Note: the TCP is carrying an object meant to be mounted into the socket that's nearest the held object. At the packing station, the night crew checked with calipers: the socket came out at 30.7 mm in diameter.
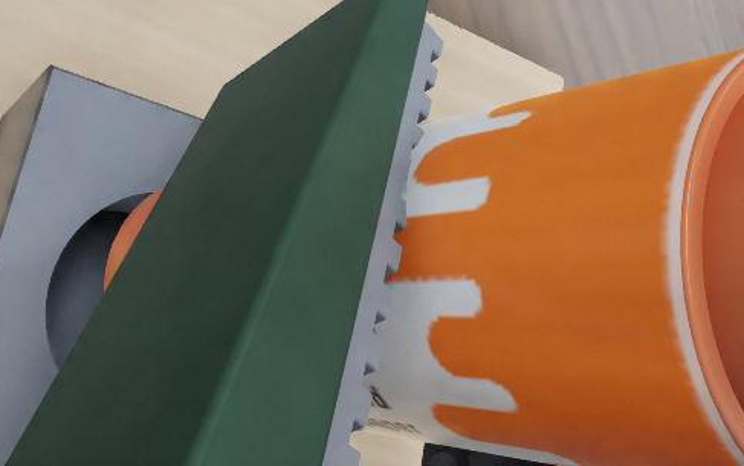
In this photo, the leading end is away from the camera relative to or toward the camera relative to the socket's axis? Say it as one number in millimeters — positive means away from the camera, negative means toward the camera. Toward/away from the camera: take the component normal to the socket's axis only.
3

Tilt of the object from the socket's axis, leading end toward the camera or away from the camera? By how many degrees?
toward, 8.0°

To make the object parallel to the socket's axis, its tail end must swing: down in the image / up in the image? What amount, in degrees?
up, 0.6°
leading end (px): (205,287)
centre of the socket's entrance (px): (165,310)
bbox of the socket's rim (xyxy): [45, 192, 274, 434]
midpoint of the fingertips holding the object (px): (440,190)
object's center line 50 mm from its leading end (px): (493,279)
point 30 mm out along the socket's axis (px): (256,310)
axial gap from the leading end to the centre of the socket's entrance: 6 mm
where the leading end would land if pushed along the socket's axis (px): (188,288)
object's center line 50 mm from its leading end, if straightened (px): (423,274)
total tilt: 8.0°
